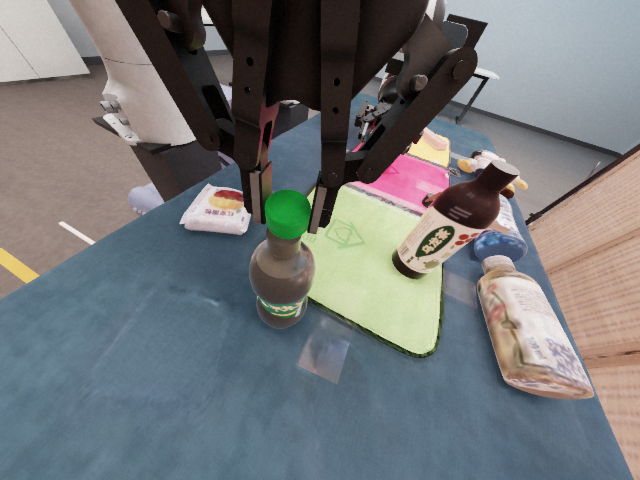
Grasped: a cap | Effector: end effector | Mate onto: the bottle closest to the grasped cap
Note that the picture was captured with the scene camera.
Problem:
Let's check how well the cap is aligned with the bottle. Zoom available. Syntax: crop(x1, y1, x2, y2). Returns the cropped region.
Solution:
crop(240, 170, 340, 270)
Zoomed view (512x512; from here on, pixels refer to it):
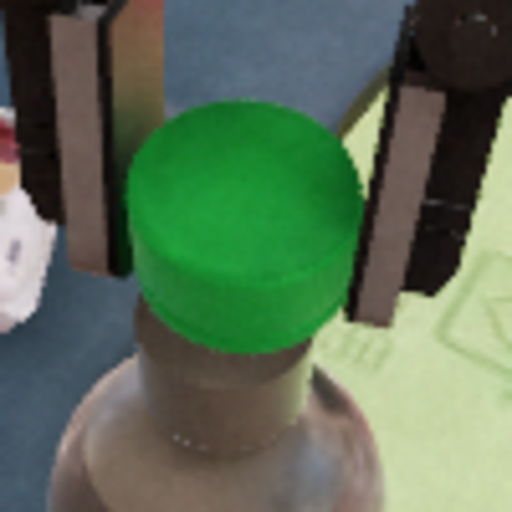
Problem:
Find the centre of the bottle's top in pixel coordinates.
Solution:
(227, 317)
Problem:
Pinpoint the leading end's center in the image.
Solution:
(247, 260)
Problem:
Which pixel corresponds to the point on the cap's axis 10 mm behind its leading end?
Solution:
(247, 218)
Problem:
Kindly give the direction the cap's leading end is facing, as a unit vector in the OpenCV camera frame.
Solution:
[-0.14, 0.46, 0.88]
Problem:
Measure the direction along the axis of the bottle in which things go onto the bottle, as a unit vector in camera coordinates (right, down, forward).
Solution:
[-0.16, 0.62, 0.77]
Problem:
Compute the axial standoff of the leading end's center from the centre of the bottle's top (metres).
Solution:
0.0069
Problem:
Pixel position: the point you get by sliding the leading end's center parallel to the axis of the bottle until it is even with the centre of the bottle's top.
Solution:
(246, 293)
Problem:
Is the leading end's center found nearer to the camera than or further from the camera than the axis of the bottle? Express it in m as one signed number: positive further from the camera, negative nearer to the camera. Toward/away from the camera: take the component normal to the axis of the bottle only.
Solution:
0.0048
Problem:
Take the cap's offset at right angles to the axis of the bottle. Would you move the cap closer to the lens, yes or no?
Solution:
Yes
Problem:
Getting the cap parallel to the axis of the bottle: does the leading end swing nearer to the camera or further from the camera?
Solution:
Nearer
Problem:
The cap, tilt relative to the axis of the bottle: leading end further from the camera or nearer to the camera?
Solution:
Further
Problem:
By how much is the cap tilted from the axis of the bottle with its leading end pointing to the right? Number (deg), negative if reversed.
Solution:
2
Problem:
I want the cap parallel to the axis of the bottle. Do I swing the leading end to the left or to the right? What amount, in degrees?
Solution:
2° left
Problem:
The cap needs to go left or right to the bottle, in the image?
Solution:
Left
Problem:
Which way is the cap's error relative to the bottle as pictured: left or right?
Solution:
Right
